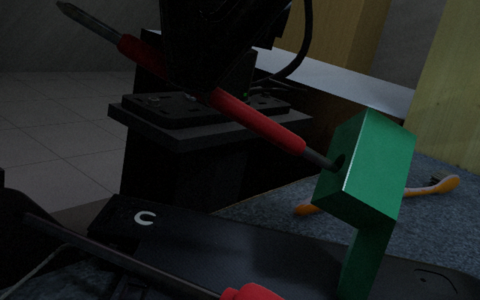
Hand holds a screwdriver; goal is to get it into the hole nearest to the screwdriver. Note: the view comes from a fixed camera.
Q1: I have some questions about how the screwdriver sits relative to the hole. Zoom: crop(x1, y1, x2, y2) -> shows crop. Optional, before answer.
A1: crop(290, 110, 410, 230)
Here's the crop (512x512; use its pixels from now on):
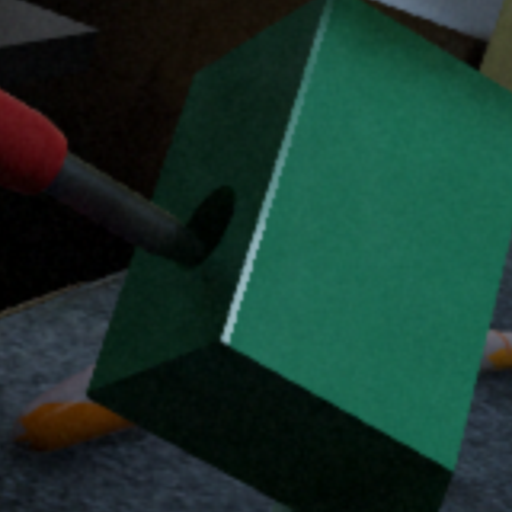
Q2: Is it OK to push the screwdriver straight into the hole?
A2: Not yet. Swing the screwdriver's back end 10° away from the camera, pivoting on its leading end. Move the screwdriver 2.4 mm up in the image and 4.5 mm away from the camera. Then guide it straight in.
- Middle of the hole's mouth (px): (205, 228)
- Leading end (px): (197, 256)
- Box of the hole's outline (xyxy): [175, 185, 235, 271]
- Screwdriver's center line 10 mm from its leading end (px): (106, 201)
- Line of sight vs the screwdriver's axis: 58°
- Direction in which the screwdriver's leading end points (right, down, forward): [0.82, 0.46, 0.35]
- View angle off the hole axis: 68°
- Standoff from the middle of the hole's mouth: 1.1 mm
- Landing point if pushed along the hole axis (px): (208, 262)
